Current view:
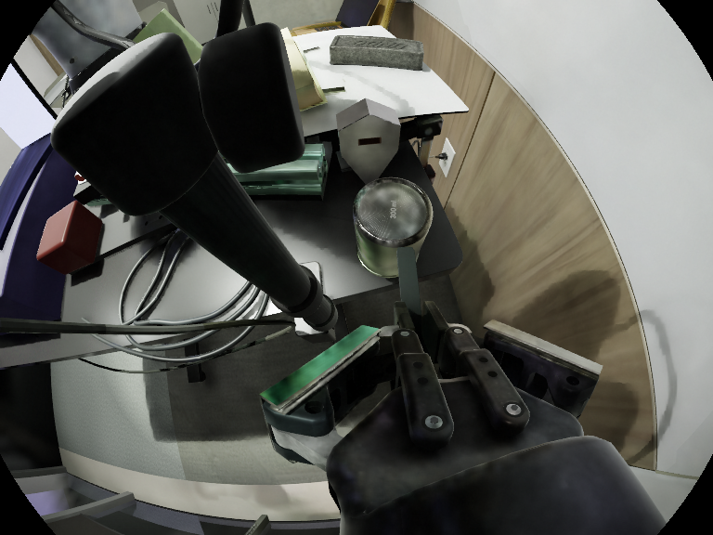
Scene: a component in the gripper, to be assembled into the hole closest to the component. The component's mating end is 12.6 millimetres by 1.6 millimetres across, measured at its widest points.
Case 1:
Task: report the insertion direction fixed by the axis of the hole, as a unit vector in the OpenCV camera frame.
[-0.11, -0.92, 0.37]
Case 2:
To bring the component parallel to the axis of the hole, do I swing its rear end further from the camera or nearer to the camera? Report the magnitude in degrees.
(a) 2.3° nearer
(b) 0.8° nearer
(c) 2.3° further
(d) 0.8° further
a
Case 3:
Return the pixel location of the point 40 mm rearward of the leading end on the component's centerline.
(410, 305)
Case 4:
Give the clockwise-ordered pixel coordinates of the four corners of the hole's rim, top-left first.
(359, 139), (380, 137), (379, 143), (359, 145)
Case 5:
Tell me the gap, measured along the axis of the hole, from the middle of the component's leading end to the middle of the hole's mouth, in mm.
107 mm
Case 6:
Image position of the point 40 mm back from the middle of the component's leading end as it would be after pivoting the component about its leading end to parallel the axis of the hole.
(415, 303)
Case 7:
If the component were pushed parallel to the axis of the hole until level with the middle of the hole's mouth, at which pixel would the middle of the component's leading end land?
(380, 139)
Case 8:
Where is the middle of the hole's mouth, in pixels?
(369, 141)
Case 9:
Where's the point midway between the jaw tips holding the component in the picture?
(412, 315)
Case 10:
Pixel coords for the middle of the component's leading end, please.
(405, 247)
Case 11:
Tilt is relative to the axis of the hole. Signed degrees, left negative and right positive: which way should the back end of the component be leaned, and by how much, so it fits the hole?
+5.2°
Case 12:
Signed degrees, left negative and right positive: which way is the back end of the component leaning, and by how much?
-5.2°
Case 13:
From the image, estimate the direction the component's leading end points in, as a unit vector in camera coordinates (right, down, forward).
[-0.03, -0.95, 0.31]
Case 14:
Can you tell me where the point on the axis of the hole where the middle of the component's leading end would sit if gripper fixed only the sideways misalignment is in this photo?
(391, 249)
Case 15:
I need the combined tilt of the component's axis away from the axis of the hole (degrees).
5.6°
